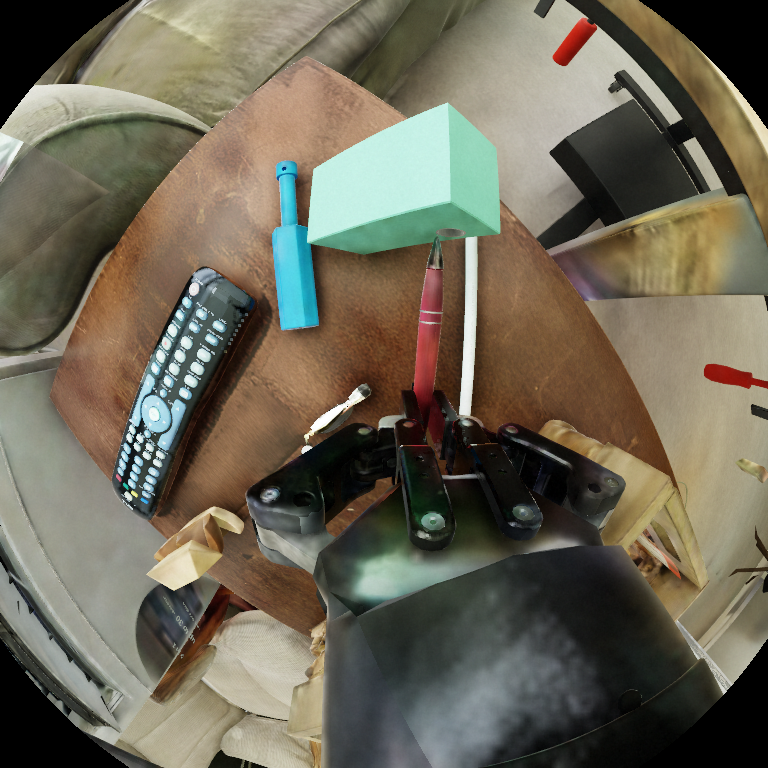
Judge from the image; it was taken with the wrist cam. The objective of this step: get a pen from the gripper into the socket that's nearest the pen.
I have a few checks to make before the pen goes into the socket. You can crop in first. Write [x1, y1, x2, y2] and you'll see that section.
[390, 200, 490, 300]
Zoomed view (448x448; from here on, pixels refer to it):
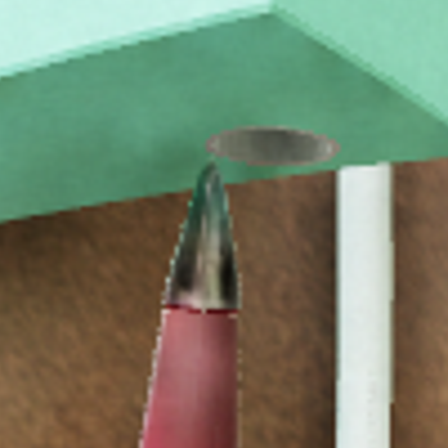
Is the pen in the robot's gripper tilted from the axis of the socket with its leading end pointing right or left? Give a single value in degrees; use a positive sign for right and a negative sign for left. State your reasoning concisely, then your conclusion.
Leading end at (212, 155)
20 mm back along its center line: (198, 339)
If it were straight, that would be at (208, 338)
The difference has a component of 9.9 px left
At about 9.52 px/mm, that's 9.9 / 9.52 = 1.0 mm
Its back end leans asin(1.0 / 20) = 3° that way, so its leading end points right
Answer: 3
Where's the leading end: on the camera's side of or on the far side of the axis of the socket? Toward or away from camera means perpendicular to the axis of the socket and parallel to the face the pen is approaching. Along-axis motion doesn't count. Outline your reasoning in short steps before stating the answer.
Leading end at (212, 155), socket at (272, 147)
Gap along the axis ≈ 0.1 mm
Pushed straight in, it lands at (212, 154)
Its miss has a component of 10.4 px away from the camera
Scale that way ≈ 2.77 px/mm
Offset = 10.4 / 2.77 = 3.8 mm
Answer: Far side
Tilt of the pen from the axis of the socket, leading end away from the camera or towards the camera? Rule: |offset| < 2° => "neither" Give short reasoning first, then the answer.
If it were straight, the pen would be seen about 73° from end-on
It's seen about 85° from end-on
Its back end leans 85 - 73 = 12° away from the camera, so its leading end points towards the camera
Answer: Towards
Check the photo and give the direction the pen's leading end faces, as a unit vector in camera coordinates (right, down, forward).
[0.05, -0.92, -0.38]
